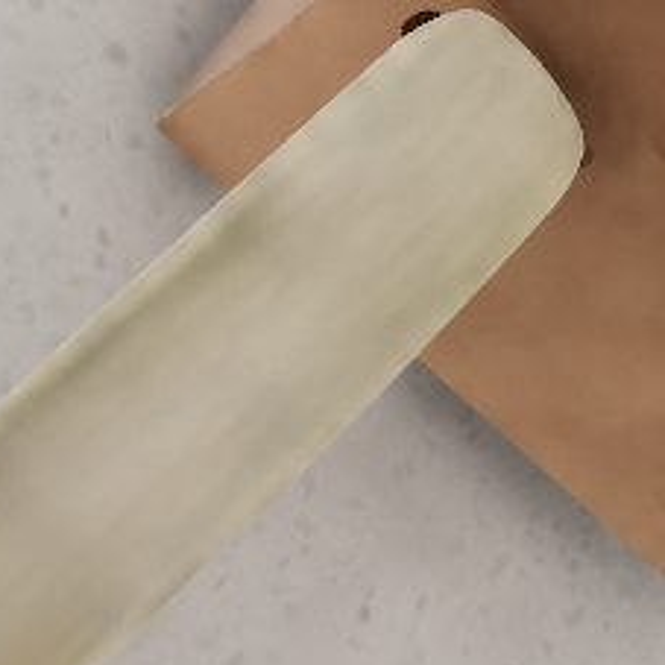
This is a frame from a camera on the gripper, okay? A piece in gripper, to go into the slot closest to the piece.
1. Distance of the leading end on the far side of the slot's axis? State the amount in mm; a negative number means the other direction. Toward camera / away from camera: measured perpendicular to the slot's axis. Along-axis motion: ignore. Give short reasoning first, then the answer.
Leading end at (531, 70), slot at (496, 93)
Gap along the axis ≈ 6.3 mm
Pushed straight in, it lands at (566, 23)
Its miss has a component of 97.1 px closer to the camera
Scale that way ≈ 5.89 px/mm
Offset = 97.1 / 5.89 = 16.5 mm
Answer: -16.5
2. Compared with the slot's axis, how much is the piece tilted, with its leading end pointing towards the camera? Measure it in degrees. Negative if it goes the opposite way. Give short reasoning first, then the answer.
If it were straight, the piece would be seen about 57° from end-on
It's seen about 49° from end-on
Its tail end leans 57 - 49 = 8° closer to the camera, so its leading end points farther from the camera
Answer: -8
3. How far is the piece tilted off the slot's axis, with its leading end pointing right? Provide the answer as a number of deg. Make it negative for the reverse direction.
7
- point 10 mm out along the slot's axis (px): (443, 161)
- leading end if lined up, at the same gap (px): (463, 136)
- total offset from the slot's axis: 16.5 mm
